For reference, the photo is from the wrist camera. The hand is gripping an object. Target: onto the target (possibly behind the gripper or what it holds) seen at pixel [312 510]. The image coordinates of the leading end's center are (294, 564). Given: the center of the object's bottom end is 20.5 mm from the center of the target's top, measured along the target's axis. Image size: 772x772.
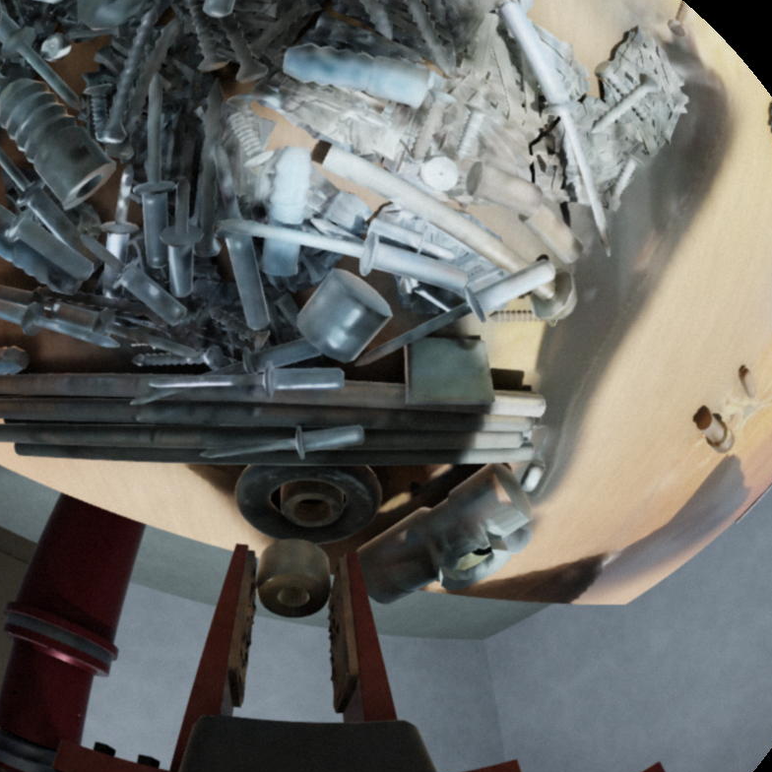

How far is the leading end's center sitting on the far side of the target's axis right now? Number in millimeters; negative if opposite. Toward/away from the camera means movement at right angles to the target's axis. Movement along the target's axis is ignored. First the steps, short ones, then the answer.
Leading end at (294, 564), target at (312, 510)
Gap along the axis ≈ 20.5 mm
Pushed straight on, it lands at (295, 513)
Its miss has a component of 3.4 px to the far side
Scale that way ≈ 1.65 px/mm
Offset = 3.4 / 1.65 = 2.1 mm
So: 2.1

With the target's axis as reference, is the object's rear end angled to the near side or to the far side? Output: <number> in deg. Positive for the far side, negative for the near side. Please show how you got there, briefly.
If it were straight, the object would be seen about 62° from end-on
It's seen about 44° from end-on
Its rear end leans 62 - 44 = 18° to the near side, so its leading end points to the far side
So: -18

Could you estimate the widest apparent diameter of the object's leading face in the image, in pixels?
70

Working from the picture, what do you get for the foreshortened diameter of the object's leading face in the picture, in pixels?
49

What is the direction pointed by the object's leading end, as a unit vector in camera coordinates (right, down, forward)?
[-0.04, -0.39, 0.92]
